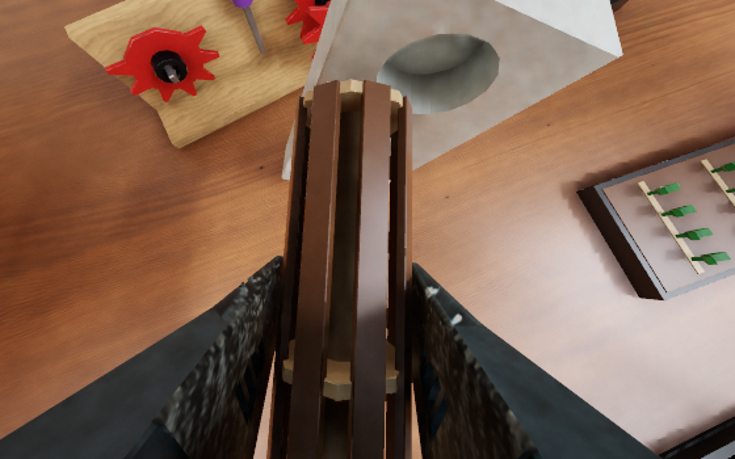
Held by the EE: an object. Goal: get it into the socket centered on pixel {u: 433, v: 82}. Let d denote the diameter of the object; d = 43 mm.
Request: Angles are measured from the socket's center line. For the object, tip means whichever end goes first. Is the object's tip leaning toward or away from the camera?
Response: It's leaning toward the camera.
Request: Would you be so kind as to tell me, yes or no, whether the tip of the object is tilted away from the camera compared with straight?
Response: No
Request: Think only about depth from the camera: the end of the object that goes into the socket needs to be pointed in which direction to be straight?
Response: Away from the camera
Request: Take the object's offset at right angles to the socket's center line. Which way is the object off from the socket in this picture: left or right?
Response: left
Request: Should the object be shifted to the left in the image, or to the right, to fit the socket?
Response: It should be shifted to the right.
